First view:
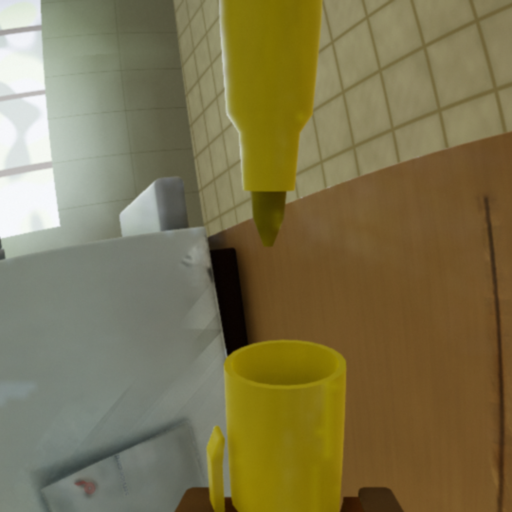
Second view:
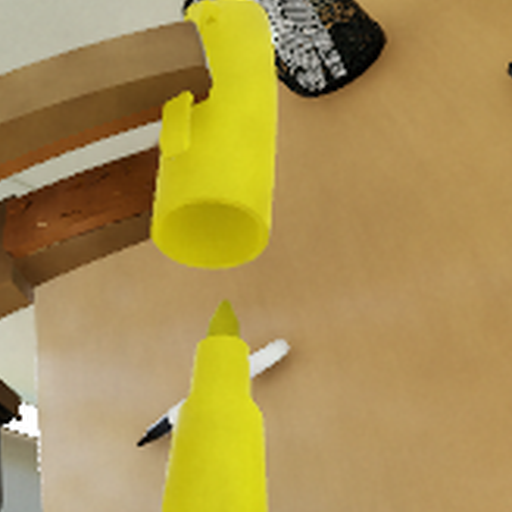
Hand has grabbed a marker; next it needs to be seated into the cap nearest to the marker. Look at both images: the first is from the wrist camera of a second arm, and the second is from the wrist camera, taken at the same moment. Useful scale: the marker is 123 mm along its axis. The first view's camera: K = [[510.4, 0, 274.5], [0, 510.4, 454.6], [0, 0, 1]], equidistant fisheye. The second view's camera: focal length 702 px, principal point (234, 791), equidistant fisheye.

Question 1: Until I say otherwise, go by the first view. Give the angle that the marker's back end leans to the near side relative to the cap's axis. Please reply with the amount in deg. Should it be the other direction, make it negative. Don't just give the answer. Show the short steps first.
If it were straight, the marker would be seen about 79° from end-on
It's seen about 80° from end-on
Its back end leans 80 - 79 = 1° to the far side, so its leading end points to the near side
Final answer: -1

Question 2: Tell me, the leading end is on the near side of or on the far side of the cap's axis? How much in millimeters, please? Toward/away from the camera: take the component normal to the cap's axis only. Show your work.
The first view: leading end at (268, 246), cap at (285, 361)
The second view: leading end at (225, 302), cap at (210, 234)
Let g be the gap along the axis, d the offset away from the first view's camera, and s the offset to the right in the first view
s ≈ -1.6 mm
In the first view it looks 12.2 mm out along the axis: 0.92 g + 0.4 d + 0.01 s = 12.2
In the second view it looks 2.2 mm across the axis (right is positive): 0.94 d + 0.34 s = 2.2
Solving: g = 12.0 mm, d = 2.9 mm
Final answer: 2.9 mm to the far side

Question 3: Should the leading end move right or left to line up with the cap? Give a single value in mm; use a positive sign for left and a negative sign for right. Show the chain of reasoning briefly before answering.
Leading end at (268, 246), cap at (285, 361)
Gap along the axis ≈ 12.1 mm
Pushed straight in, it lands at (270, 351)
Its miss has a component of 14.4 px left
Scale that way ≈ 9.09 px/mm
Offset = 14.4 / 9.09 = 1.6 mm
Final answer: -1.6

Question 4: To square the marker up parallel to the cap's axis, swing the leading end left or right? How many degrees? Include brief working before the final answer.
Leading end at (268, 246)
20 mm back along its center line: (270, 57)
If it were straight, that would be at (264, 57)
The difference has a component of 5.5 px right
At about 10.4 px/mm, that's 5.5 / 10.4 = 0.5 mm
Its back end leans asin(0.5 / 20) = 1° that way, so its leading end points left
Final answer: 1 deg right
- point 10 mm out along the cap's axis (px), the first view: (284, 271)
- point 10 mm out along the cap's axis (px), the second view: (203, 299)
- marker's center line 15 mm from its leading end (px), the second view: (218, 426)
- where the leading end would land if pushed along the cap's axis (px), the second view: (231, 222)
